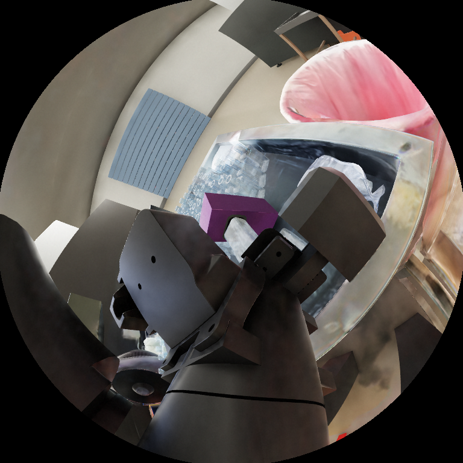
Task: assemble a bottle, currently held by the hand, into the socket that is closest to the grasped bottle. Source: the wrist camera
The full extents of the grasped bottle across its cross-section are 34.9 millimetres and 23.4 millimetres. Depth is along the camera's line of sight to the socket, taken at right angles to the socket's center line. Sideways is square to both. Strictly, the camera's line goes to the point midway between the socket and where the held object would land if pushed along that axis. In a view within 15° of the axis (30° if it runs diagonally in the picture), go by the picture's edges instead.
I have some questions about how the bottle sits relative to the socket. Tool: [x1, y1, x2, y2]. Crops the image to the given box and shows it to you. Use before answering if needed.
[180, 170, 280, 270]
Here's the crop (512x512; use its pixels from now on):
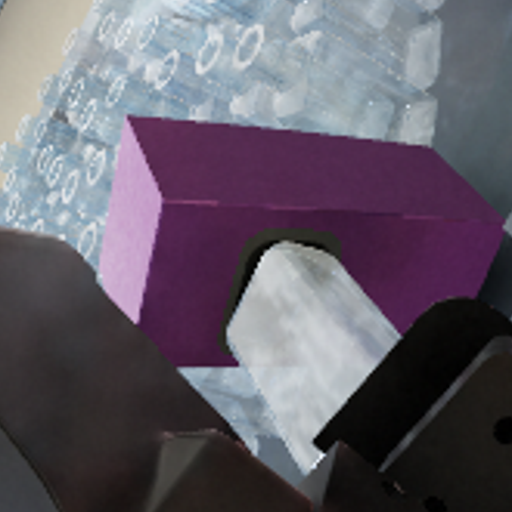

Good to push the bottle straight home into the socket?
No. Tilt the bottle's rear end 4° to the left, pivoting on its leading end. Roll it 13° anticlockwise, as seen from its rear end. Shift the bottle 2.7 mm further from the camera. Then push it straight in.

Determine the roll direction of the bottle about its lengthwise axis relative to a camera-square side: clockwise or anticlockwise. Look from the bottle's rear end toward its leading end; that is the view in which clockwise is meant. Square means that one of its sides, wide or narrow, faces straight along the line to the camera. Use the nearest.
Anticlockwise

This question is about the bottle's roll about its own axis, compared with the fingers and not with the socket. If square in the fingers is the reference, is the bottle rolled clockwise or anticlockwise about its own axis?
Anticlockwise

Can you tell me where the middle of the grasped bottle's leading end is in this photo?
[278, 297]

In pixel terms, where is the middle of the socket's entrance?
[279, 296]

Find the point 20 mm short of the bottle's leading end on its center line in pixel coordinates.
[307, 339]

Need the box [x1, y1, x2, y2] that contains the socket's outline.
[228, 240, 331, 347]

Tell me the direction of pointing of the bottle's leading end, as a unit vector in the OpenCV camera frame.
[-0.36, -0.55, 0.75]

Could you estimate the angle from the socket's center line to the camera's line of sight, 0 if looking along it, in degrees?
42

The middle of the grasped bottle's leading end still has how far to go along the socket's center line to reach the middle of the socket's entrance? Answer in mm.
3.1 mm

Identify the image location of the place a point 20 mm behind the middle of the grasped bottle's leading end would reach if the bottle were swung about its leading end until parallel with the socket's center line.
[303, 343]

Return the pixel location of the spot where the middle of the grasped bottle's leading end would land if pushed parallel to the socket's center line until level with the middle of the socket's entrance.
[274, 290]
